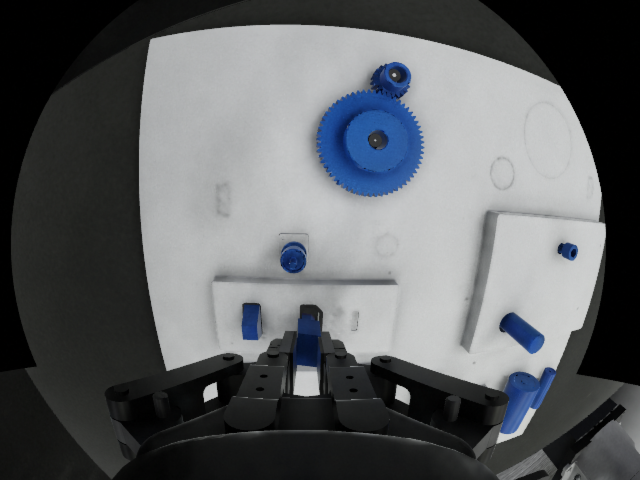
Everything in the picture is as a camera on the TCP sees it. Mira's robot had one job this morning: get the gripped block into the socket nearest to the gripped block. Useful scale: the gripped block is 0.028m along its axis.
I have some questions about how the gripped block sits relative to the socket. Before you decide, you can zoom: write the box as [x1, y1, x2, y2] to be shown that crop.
[270, 300, 370, 400]
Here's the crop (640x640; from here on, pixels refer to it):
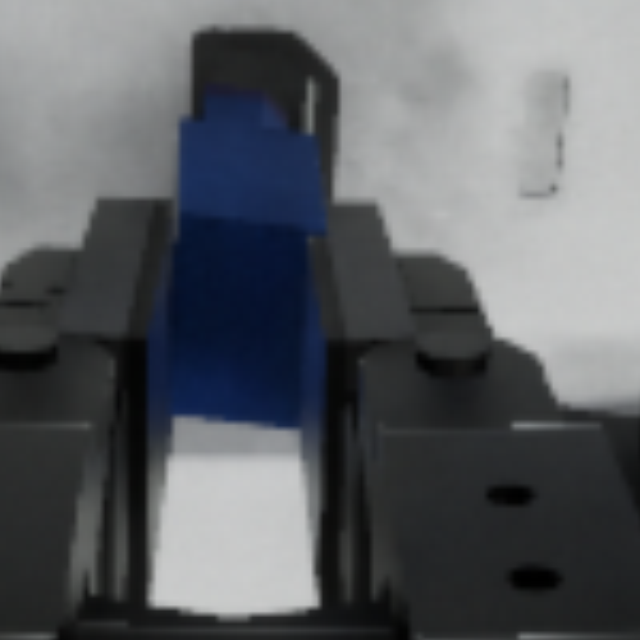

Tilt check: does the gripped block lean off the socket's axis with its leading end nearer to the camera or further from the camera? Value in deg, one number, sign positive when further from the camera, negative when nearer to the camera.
1

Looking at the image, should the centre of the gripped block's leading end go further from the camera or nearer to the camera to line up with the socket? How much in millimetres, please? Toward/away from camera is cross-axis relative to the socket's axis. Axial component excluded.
nearer, 1.8 mm

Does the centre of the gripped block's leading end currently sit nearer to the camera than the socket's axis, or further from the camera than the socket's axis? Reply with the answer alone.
further

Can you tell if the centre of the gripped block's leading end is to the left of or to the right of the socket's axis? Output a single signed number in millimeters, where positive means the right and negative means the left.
-2.7
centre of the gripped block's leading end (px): [237, 166]
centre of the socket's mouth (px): [263, 136]
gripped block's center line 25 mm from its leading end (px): [236, 308]
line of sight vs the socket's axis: 29°
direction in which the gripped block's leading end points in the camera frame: [-0.04, -0.21, 0.98]
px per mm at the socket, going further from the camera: 8.8
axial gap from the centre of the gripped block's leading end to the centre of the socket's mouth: 2.6 mm
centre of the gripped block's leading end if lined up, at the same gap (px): [264, 149]
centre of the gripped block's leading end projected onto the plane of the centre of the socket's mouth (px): [236, 153]
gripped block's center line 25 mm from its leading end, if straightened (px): [243, 310]
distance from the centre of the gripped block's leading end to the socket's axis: 3.3 mm
